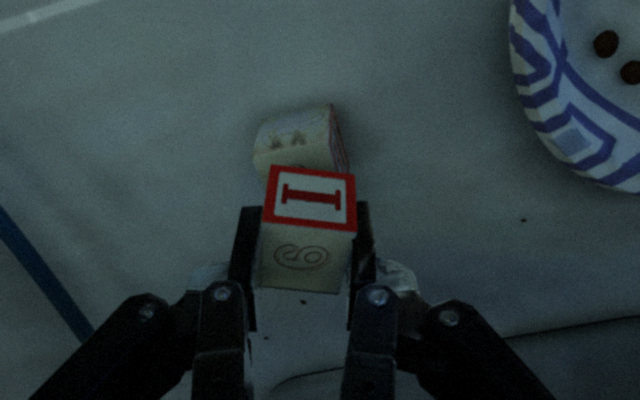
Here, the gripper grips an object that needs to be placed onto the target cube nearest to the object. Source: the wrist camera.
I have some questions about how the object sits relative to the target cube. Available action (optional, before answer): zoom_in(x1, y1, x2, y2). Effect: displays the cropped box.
zoom_in(200, 110, 420, 330)
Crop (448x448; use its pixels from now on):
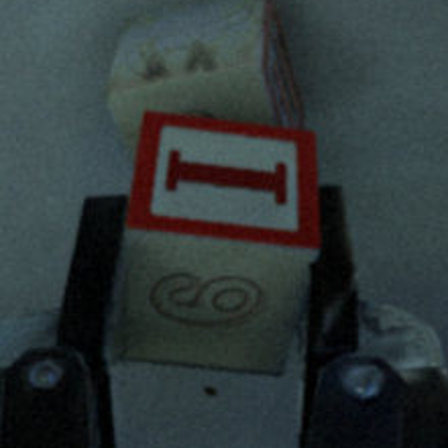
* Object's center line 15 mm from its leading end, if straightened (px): (210, 238)
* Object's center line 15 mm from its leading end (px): (214, 245)
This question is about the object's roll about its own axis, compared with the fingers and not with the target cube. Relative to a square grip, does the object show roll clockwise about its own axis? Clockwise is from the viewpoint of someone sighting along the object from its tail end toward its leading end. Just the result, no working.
Yes
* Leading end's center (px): (217, 187)
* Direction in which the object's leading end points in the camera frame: [0.01, -0.65, 0.76]
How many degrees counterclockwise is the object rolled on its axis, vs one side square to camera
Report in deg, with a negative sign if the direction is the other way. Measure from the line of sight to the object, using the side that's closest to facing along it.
-7
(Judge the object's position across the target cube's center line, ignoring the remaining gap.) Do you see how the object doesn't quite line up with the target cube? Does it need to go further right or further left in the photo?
It needs to go further left.
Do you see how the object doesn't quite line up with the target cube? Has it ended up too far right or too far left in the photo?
It's ended up too far right.
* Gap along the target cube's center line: 11 mm
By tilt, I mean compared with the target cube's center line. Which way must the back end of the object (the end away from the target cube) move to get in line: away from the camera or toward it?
Toward it
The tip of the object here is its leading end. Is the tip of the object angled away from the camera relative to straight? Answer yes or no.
no
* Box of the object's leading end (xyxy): [126, 106, 316, 258]
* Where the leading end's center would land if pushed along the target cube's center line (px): (221, 153)
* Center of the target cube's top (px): (205, 147)
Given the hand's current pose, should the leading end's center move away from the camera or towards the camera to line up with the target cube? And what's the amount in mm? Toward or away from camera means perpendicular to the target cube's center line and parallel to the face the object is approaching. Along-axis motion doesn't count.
1 mm towards
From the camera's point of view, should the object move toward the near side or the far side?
Toward the near side.
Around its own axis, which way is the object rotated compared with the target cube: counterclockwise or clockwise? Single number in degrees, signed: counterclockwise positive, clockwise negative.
-25
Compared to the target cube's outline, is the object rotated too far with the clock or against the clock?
with
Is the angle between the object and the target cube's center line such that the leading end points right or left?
Left
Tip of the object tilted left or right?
Left
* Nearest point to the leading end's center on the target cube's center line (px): (199, 180)
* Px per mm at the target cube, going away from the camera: 4.5
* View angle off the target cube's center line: 33°
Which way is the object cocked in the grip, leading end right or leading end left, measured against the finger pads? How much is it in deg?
0°
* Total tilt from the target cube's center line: 6°
